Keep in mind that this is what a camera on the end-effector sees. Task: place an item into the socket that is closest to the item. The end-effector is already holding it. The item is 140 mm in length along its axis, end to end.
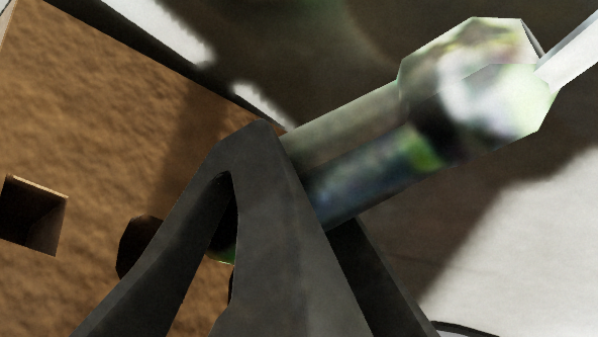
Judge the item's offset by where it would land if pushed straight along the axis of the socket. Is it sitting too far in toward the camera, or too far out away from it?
Too far out away from it
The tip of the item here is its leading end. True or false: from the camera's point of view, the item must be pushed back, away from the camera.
False
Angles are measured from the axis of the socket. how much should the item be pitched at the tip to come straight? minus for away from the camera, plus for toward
-10°
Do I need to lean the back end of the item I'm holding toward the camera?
Yes.
